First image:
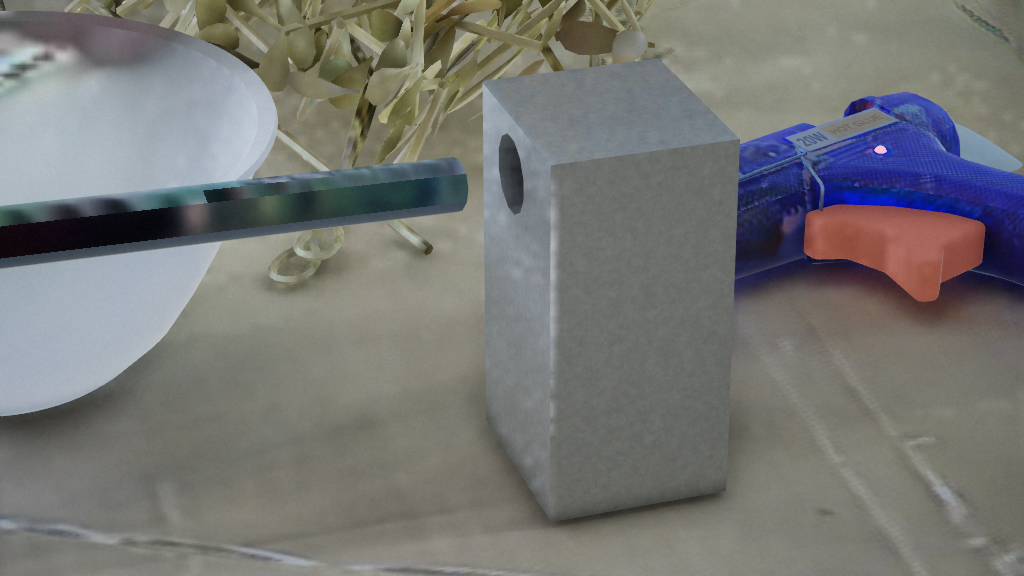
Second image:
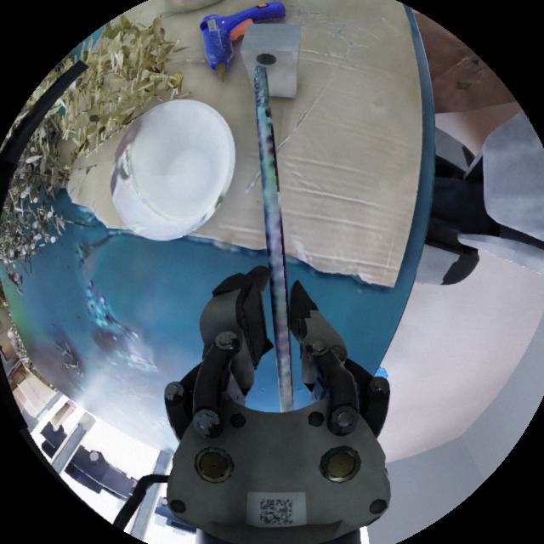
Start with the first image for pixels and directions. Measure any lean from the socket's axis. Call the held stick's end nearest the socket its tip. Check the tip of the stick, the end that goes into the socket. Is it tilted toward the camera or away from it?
Away from it
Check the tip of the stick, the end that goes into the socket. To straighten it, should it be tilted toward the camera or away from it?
Toward the camera
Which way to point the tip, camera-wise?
Toward the camera.
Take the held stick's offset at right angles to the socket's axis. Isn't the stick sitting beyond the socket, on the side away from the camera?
Yes
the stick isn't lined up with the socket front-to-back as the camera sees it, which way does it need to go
forward, toward the camera
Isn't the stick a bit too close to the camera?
No
